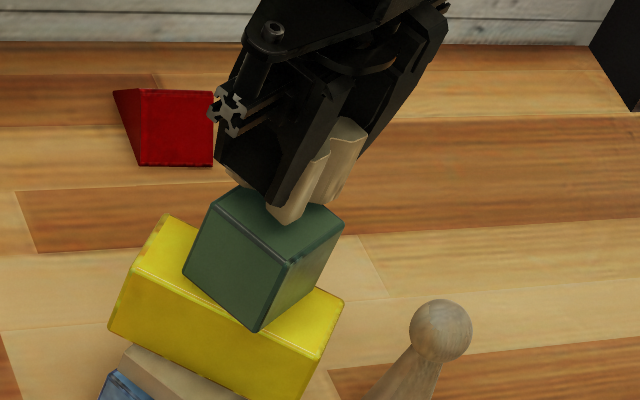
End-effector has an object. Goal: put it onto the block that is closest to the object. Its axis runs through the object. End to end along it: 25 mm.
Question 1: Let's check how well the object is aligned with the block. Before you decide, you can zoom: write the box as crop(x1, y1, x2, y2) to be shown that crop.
crop(160, 80, 390, 310)
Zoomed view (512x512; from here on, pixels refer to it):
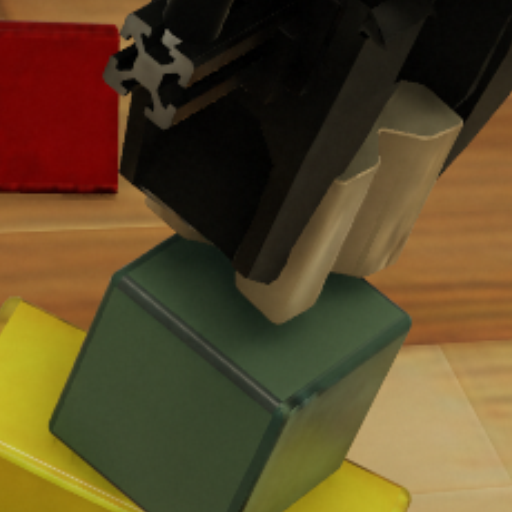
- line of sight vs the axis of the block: 50 degrees
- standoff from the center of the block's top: 2.5 mm
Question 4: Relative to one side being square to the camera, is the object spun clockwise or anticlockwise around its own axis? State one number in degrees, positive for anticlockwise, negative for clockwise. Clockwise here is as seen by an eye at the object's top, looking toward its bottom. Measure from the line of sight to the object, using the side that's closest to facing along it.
-28
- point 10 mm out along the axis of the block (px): (293, 238)
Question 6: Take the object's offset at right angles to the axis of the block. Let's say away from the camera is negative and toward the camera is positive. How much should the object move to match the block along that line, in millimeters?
+8.4 mm
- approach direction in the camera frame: [-0.34, 0.69, 0.64]
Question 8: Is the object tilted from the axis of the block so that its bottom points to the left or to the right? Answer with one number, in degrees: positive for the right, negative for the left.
1
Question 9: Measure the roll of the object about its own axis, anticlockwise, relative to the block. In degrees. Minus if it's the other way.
-6
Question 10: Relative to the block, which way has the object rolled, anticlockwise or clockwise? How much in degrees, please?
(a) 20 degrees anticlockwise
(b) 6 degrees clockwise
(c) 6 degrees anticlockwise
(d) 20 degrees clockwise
b
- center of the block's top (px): (267, 293)
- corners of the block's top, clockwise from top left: (109, 270), (249, 180), (419, 316), (285, 414)
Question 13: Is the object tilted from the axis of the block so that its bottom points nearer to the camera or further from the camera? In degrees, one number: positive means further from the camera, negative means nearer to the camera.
0
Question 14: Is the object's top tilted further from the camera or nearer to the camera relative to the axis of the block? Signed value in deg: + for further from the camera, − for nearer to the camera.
0
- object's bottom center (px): (272, 232)
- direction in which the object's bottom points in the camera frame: [-0.33, 0.70, 0.64]
